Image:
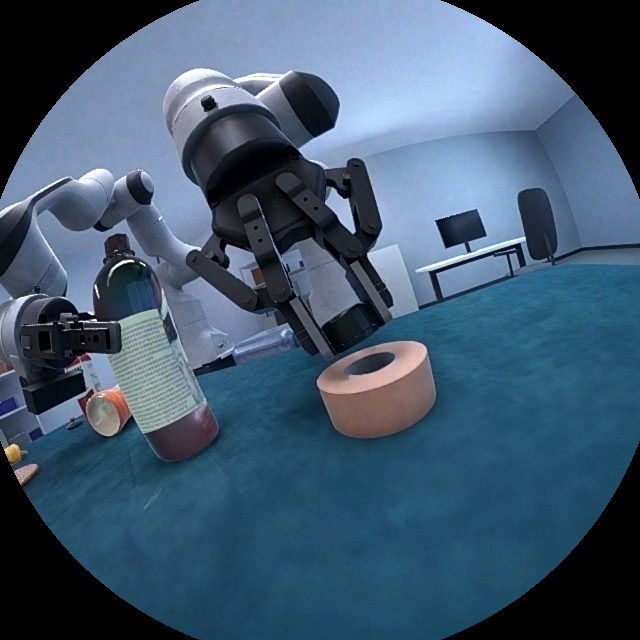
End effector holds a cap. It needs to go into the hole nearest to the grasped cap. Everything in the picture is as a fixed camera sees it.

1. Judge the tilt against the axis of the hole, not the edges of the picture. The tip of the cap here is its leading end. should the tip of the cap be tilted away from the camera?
yes

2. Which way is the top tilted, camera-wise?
Away from the camera.

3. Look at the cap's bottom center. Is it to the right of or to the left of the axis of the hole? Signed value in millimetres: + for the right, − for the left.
-3

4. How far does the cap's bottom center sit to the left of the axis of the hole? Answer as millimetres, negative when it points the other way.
3

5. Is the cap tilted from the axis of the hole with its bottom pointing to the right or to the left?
right

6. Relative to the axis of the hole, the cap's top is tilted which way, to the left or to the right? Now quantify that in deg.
13° left

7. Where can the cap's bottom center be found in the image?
(358, 340)

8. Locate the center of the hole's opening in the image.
(370, 362)

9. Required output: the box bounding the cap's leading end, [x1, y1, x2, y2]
[336, 327, 379, 354]

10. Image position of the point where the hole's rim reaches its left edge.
(346, 370)

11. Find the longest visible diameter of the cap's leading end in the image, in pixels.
50

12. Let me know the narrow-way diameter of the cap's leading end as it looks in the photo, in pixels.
4

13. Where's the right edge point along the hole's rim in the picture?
(394, 354)

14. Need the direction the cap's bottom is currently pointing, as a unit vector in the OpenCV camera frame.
[0.52, 0.85, -0.08]

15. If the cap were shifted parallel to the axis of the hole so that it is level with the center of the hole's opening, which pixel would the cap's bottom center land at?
(366, 365)
